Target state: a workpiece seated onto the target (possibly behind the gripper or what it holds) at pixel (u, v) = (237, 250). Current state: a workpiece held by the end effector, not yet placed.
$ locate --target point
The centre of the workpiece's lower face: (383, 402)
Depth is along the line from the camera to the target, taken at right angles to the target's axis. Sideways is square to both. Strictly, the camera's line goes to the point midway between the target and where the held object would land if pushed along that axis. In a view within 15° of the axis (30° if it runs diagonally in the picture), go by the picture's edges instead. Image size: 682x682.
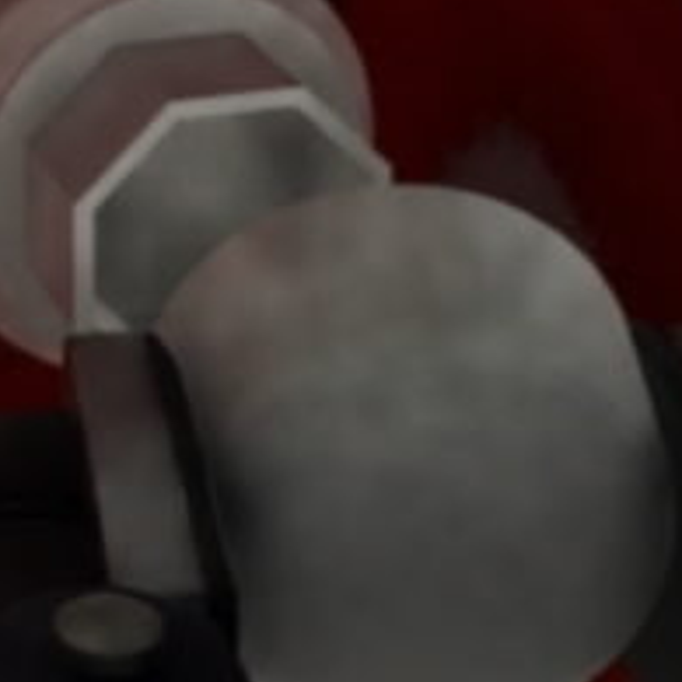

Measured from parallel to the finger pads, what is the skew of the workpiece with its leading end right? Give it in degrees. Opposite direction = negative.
0

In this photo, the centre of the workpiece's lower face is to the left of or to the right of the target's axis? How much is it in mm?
Right, 0.5 mm

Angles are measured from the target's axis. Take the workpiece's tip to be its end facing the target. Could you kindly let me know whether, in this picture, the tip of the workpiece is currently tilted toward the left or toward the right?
The tip is tilted toward the right.
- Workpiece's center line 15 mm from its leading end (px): (429, 549)
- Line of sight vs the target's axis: 33°

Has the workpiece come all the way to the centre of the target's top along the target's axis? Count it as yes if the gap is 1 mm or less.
No
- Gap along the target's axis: 24.3 mm
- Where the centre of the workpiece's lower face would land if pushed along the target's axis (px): (241, 245)
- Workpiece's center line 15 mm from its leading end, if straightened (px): (492, 522)
